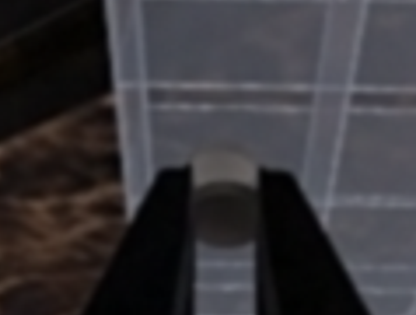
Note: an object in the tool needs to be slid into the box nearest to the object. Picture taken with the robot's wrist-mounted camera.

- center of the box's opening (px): [230, 148]
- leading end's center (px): [225, 201]
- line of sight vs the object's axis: 50 degrees
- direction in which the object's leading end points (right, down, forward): [0.04, -0.55, 0.83]
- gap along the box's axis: 2.9 mm
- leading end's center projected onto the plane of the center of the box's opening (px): [225, 185]

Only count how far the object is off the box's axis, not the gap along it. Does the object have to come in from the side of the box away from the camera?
Yes

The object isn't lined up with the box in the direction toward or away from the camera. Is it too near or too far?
Too far

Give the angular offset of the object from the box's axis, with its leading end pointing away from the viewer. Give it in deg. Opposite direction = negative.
4
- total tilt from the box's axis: 4 degrees
